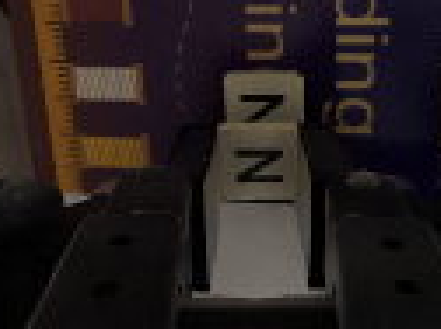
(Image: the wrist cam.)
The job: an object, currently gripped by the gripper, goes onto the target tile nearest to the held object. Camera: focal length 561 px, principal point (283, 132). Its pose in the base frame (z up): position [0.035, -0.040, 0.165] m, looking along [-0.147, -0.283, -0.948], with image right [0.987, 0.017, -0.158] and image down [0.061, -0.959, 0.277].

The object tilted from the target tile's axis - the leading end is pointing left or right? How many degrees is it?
Hard to tell from this view: somewhere between 39° left and 5° left. A closer look or another angle would help.
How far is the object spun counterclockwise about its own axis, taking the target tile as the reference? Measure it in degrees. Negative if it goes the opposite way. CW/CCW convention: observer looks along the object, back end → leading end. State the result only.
-3
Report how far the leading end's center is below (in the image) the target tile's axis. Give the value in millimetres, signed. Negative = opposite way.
9.8
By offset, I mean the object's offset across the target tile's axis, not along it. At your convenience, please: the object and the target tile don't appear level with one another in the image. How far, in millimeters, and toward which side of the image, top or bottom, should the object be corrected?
Toward the top, 9.8 mm
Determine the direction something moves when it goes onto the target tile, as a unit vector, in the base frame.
[0.00, 0.00, -1.00]
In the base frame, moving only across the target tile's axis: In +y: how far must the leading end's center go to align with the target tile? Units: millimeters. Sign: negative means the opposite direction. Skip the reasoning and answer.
9.8
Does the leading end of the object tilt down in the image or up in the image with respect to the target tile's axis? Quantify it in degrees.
Can't tell exactly from this view: somewhere between 21° up and 13° down. A closer look or another angle would help.
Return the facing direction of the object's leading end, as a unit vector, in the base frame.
[-0.20, 0.17, -0.96]
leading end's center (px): (259, 157)
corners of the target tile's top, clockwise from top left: (222, 73), (301, 73), (302, 151), (226, 149)
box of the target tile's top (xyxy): [222, 73, 302, 151]
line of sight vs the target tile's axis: 18°
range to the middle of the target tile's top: 13.8 cm
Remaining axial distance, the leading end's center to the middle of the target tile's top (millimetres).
Unclear from this far: roughly 0 to 14 mm. A closer look would settle it.
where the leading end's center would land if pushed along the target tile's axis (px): (263, 150)
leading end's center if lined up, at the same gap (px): (258, 118)
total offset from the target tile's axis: 9.8 mm
